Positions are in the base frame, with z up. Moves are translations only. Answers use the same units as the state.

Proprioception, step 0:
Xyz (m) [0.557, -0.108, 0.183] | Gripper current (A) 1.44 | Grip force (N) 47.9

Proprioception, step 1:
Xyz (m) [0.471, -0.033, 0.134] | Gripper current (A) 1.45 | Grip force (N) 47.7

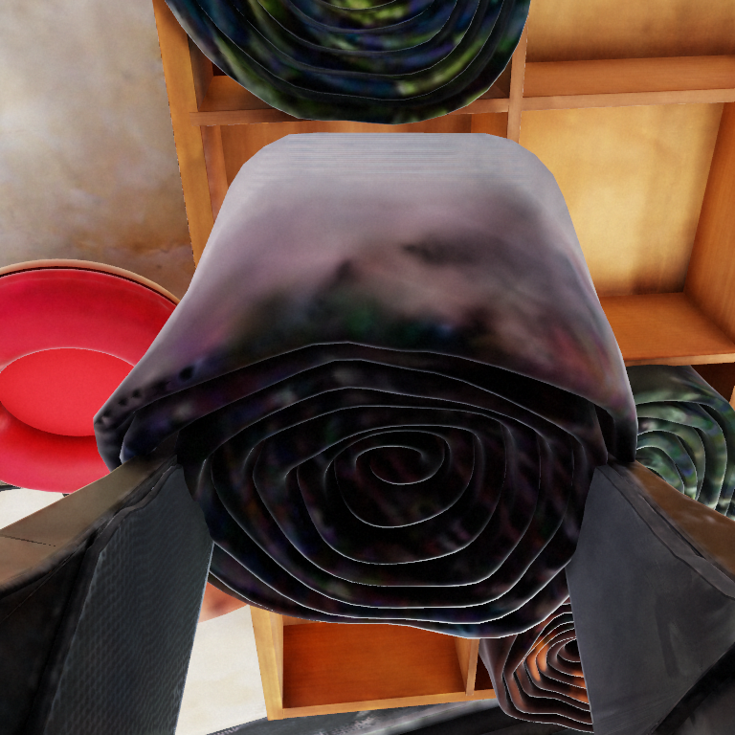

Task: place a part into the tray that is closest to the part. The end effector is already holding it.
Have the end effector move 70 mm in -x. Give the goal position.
[0.401, -0.033, 0.134]
